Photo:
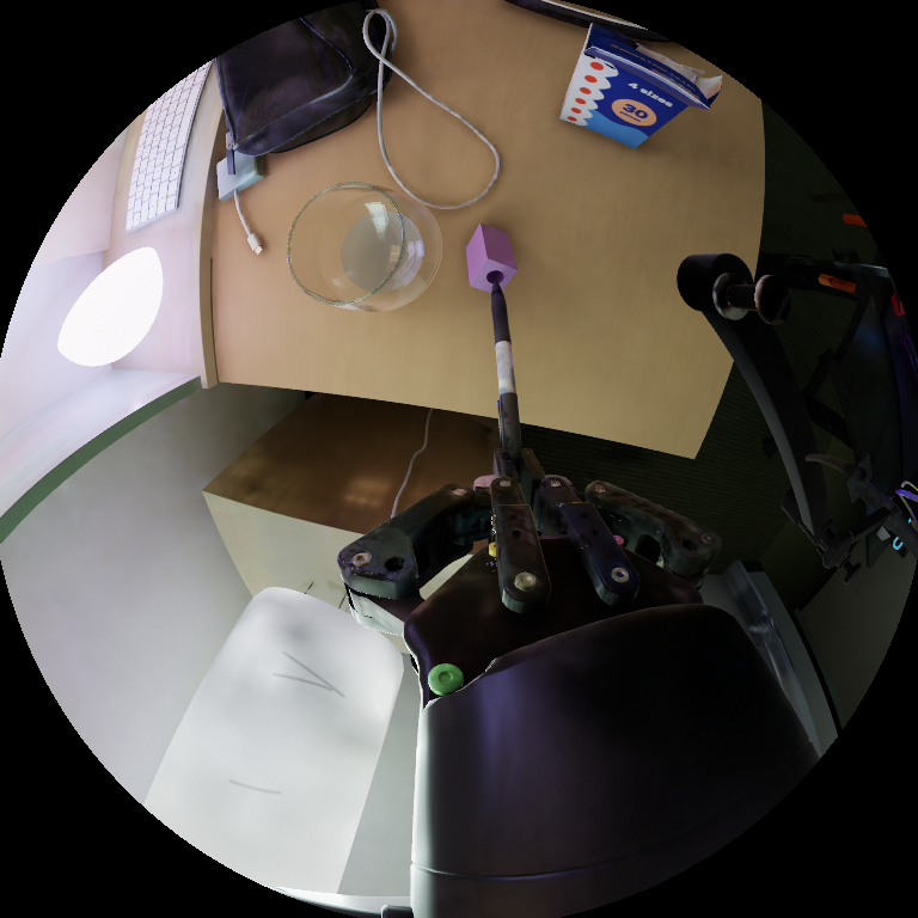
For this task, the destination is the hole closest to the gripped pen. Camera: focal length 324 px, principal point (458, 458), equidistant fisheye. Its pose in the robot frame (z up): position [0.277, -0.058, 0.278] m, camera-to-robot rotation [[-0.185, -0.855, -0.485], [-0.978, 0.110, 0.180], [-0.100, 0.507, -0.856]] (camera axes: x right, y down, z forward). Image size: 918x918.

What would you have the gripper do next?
Tilt the gripped pen's rear end 2° to the right and 11° nearer to the camera, pivoting on its leading end. Then guide it straight in.

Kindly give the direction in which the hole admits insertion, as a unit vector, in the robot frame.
[0.63, 0.00, -0.78]

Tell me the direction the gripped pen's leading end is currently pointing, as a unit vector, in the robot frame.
[0.76, -0.04, -0.64]
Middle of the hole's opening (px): (495, 277)
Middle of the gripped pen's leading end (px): (495, 279)
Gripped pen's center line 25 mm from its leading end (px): (499, 309)
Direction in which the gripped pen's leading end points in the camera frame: [-0.04, -0.98, 0.17]
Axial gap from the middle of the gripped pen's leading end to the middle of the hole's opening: 2 mm
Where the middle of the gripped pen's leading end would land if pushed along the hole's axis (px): (495, 277)
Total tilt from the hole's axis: 11°
